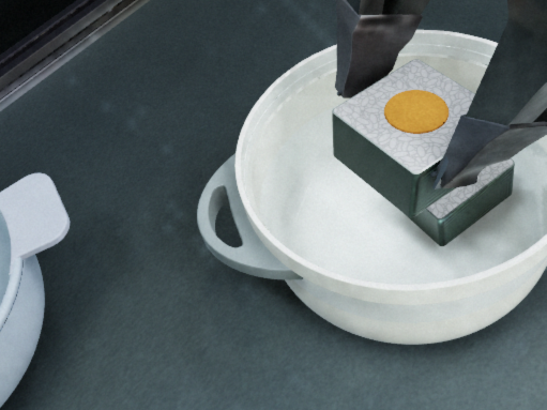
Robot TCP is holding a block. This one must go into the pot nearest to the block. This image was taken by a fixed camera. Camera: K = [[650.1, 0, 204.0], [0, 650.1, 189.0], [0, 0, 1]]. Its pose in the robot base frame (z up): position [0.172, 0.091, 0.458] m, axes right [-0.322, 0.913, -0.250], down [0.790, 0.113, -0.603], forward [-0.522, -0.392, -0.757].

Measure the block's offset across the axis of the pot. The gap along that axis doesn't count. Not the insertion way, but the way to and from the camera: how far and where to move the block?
11.2 mm farther from the camera

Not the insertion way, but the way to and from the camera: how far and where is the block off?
11.2 mm too close to the camera

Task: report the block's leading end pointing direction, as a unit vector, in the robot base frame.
[0.07, -0.08, -0.99]

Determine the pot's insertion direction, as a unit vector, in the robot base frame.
[0.00, 0.00, -1.00]

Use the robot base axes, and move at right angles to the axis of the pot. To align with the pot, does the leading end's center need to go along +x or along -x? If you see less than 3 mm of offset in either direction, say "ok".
-x

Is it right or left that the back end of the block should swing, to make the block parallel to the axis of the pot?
Left

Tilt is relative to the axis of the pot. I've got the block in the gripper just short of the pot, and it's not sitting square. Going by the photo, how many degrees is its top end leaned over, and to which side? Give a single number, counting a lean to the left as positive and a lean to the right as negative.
-4.9°

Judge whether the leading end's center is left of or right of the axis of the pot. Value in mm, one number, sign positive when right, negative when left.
3.6

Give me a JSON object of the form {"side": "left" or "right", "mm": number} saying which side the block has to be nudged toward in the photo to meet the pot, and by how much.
{"side": "left", "mm": 3.6}

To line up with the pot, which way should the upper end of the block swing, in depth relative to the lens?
Toward the lens

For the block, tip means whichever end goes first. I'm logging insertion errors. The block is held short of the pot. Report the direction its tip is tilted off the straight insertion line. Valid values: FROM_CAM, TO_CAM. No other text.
TO_CAM

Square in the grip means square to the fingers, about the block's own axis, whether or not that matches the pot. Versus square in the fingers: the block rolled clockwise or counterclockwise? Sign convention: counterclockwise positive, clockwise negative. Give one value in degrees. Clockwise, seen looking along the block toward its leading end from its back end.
8.0

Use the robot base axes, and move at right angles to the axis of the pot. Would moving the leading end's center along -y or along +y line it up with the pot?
-y
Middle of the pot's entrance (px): x=399, y=140
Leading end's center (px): x=411, y=159
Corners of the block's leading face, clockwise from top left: x=331, y=156, x=411, y=105, x=496, y=162, x=411, y=221
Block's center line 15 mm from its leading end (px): x=414, y=126
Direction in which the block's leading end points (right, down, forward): [0.16, 0.65, 0.75]
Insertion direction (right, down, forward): [0.25, 0.60, 0.76]
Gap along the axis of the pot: 3.3 mm
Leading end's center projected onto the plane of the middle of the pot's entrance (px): x=411, y=165
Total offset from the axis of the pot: 11.7 mm
